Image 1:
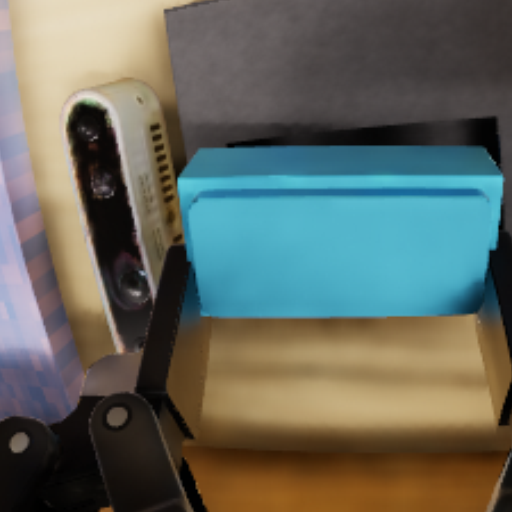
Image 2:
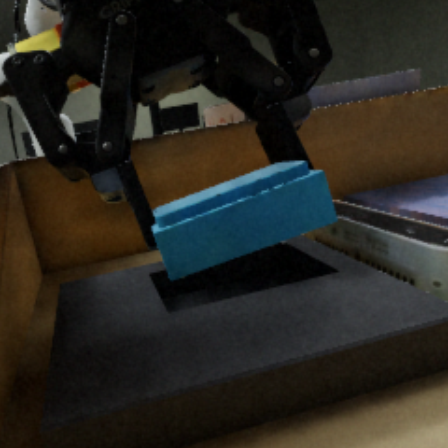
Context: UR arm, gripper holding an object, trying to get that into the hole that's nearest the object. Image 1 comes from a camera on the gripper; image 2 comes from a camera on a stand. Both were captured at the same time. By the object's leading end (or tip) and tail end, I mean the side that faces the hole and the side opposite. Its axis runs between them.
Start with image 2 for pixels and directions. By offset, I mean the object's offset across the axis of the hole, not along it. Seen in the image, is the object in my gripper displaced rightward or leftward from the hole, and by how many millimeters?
Rightward, 3.1 mm

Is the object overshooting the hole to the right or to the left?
right

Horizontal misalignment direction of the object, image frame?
right

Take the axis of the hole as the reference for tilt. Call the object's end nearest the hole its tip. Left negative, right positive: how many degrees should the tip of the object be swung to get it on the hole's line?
-12°

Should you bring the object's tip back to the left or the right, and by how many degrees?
The left, 12°

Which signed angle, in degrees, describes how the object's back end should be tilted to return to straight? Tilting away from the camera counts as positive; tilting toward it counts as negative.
-4°
